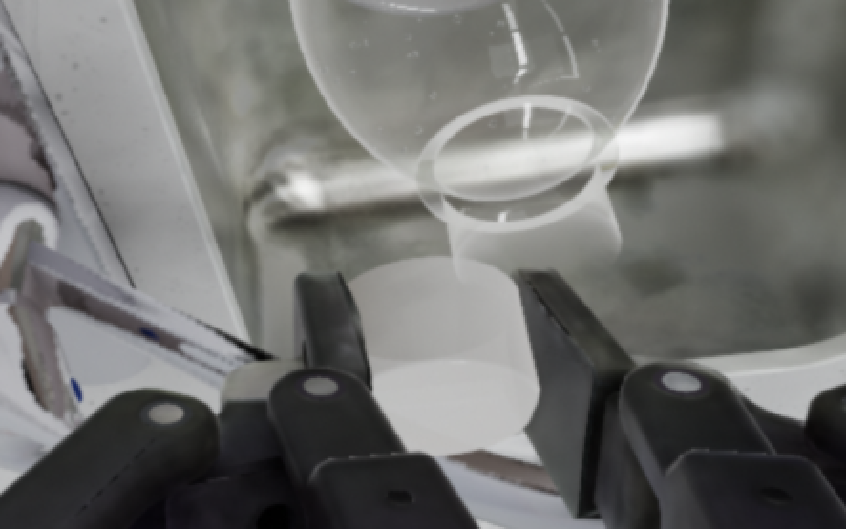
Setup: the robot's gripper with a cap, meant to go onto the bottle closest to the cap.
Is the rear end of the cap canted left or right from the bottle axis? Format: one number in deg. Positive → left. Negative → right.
0
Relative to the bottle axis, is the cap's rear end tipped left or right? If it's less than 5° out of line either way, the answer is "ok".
ok
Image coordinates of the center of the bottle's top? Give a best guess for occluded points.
[516, 174]
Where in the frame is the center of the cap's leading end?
[422, 312]
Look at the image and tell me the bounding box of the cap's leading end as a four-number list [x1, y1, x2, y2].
[327, 256, 520, 360]
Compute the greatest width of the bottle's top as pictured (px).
206
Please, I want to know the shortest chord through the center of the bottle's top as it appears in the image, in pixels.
125
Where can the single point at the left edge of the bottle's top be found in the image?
[417, 193]
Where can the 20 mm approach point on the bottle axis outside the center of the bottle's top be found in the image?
[539, 268]
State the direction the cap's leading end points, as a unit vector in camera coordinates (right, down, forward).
[0.03, -0.79, 0.61]
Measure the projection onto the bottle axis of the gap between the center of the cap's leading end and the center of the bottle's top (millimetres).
27
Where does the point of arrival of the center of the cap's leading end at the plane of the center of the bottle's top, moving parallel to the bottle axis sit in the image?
[402, 181]
